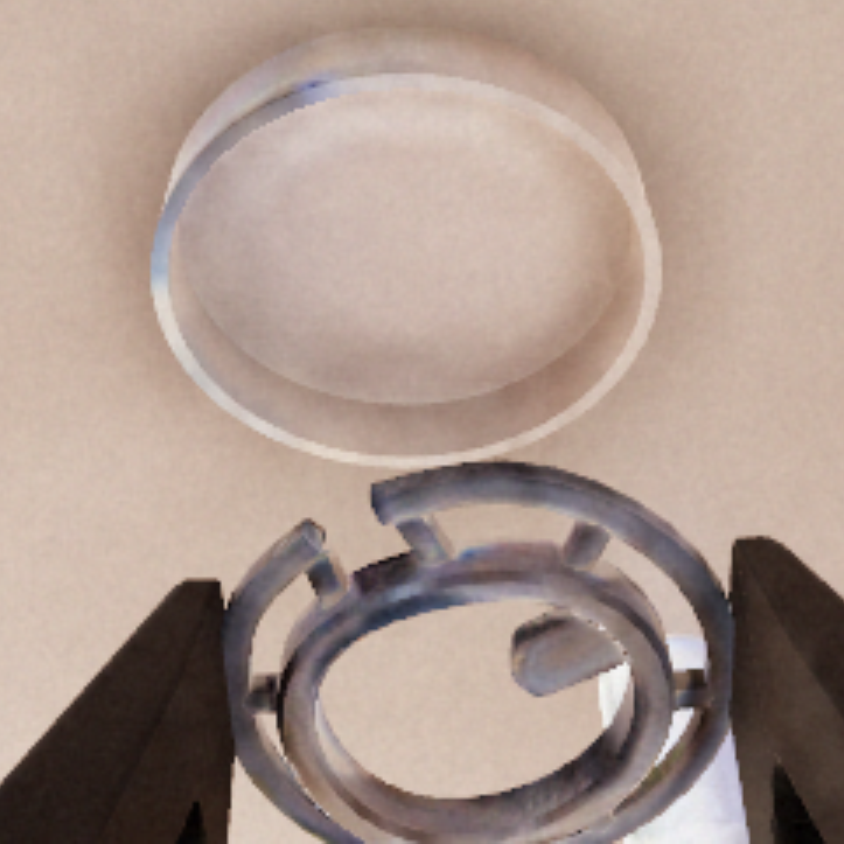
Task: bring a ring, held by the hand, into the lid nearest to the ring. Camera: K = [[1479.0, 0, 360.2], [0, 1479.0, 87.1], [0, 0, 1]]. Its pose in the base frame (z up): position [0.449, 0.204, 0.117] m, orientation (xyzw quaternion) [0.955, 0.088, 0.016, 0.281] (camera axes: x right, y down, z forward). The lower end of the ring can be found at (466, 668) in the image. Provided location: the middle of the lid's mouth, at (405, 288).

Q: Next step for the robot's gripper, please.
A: Tilt the ring's back end 7.8 deg away from the viewer, pivoting on its leading end. Shift the ring 4 mm to the left and 5 mm toward the viewer. Then slide it straight in.
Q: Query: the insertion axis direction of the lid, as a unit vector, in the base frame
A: [0.00, 0.00, -1.00]
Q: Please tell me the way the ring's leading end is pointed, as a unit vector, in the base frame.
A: [0.04, -0.13, -0.99]
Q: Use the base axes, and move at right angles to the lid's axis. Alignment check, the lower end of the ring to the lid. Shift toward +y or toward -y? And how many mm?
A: +y, 4 mm
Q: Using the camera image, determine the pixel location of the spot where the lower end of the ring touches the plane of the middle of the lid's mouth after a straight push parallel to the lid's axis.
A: (450, 330)
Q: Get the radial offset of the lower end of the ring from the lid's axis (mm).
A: 7 mm
